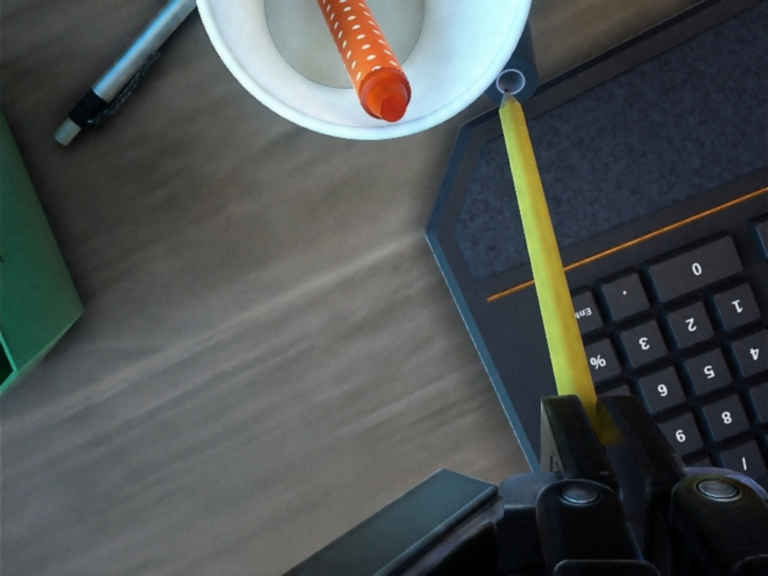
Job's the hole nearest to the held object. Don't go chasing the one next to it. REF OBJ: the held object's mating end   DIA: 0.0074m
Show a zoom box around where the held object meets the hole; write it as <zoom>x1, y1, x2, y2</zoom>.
<zoom>430, 40, 550, 160</zoom>
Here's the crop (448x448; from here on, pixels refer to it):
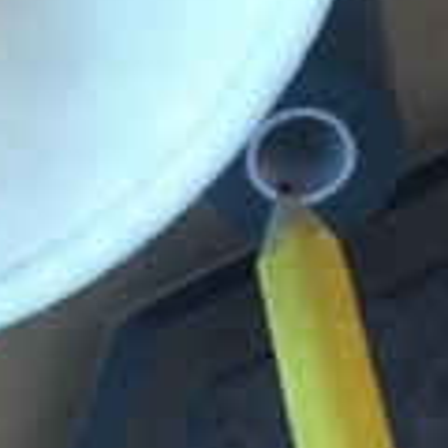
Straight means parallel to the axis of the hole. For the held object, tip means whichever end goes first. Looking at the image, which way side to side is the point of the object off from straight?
Left
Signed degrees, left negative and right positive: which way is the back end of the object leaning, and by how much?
+3°
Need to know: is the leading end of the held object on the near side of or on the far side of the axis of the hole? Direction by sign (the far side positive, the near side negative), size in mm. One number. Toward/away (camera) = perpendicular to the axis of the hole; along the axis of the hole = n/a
-1.6
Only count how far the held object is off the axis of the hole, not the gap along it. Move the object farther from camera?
Yes
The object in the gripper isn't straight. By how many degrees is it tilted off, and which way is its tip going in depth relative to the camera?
6°, tip away from the camera
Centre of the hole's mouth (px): [300, 156]
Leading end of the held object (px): [282, 184]
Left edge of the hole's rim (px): [253, 163]
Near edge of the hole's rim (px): [296, 115]
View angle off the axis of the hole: 31°
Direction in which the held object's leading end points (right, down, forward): [0.01, -0.61, 0.80]
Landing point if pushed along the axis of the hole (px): [278, 144]
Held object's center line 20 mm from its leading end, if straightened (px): [296, 312]
